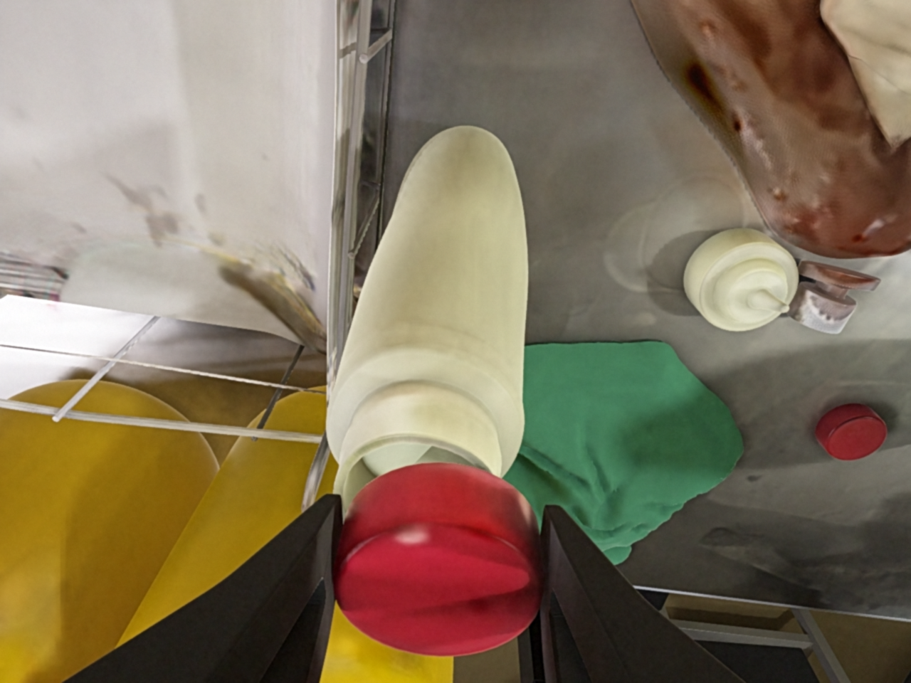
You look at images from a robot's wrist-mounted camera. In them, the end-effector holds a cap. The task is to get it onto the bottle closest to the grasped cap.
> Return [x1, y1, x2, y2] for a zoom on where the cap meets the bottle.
[240, 273, 650, 683]
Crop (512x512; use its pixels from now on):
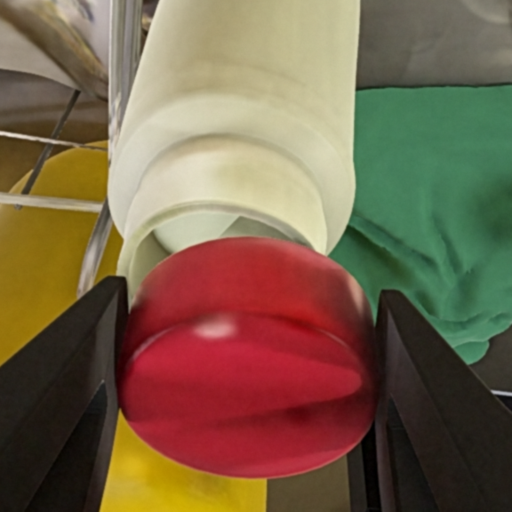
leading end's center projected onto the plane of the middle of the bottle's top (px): [252, 316]
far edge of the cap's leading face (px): [243, 405]
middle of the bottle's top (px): [219, 285]
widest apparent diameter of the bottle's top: 211 px
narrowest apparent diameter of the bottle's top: 155 px
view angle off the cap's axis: 49°
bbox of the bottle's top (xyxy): [114, 202, 325, 358]
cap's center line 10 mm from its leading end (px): [248, 382]
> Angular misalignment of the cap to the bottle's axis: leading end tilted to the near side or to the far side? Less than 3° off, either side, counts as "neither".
neither
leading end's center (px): [251, 327]
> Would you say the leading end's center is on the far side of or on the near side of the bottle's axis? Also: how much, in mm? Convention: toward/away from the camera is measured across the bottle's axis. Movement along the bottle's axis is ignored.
far side, 6.0 mm
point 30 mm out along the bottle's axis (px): [197, 469]
